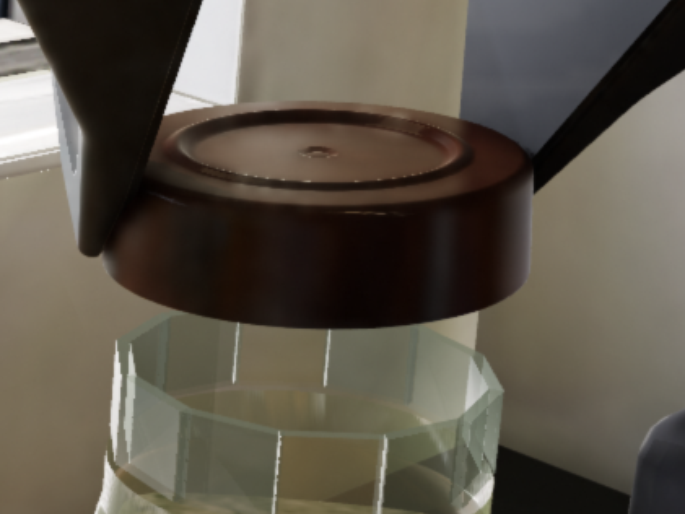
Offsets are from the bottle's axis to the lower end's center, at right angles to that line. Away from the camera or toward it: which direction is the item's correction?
Toward the camera.
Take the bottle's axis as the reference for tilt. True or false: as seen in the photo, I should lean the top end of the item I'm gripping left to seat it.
False
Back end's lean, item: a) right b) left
b
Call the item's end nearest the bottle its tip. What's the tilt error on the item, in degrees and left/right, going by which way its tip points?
4° right
